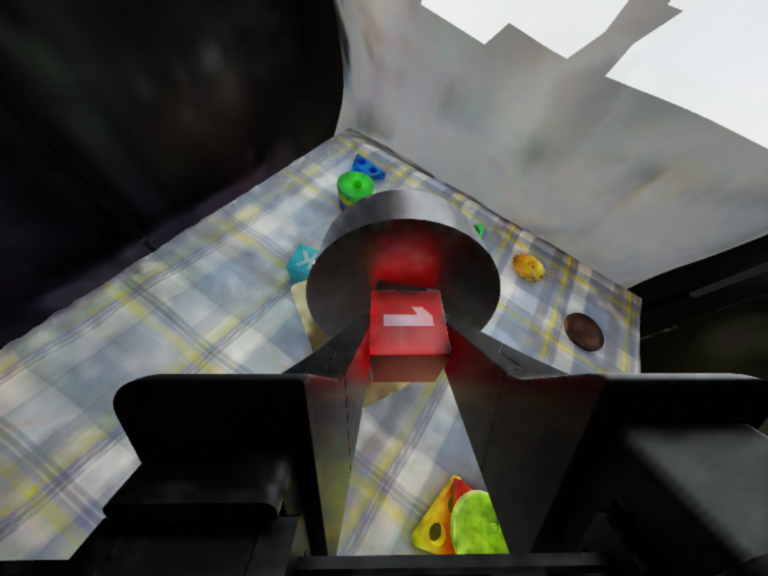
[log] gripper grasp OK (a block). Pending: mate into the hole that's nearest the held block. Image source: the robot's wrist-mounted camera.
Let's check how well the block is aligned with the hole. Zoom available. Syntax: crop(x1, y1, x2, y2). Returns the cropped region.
crop(330, 260, 480, 410)
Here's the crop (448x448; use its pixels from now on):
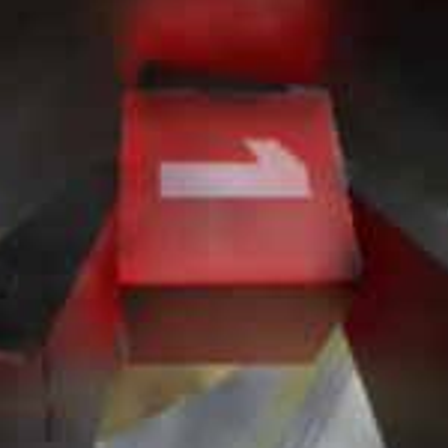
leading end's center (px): [218, 148]
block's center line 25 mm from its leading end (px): [228, 299]
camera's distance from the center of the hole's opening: 12.1 cm
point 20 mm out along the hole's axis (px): [218, 243]
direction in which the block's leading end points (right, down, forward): [-0.01, -0.78, 0.63]
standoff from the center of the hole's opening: 3.5 mm
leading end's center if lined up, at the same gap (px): [214, 160]
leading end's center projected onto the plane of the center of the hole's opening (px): [217, 133]

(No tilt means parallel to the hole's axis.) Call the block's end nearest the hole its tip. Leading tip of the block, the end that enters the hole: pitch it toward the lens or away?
Away

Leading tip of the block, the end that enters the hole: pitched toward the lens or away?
Toward the lens

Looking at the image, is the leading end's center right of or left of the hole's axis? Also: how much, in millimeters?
right, 0.7 mm

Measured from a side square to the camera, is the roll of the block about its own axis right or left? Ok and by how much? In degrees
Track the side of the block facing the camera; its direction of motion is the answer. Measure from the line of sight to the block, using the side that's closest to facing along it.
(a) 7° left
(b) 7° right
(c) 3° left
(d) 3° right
b

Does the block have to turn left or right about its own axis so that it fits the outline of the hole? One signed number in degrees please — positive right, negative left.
11

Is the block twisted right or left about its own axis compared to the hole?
left

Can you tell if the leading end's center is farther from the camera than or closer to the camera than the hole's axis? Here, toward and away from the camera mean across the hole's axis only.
closer
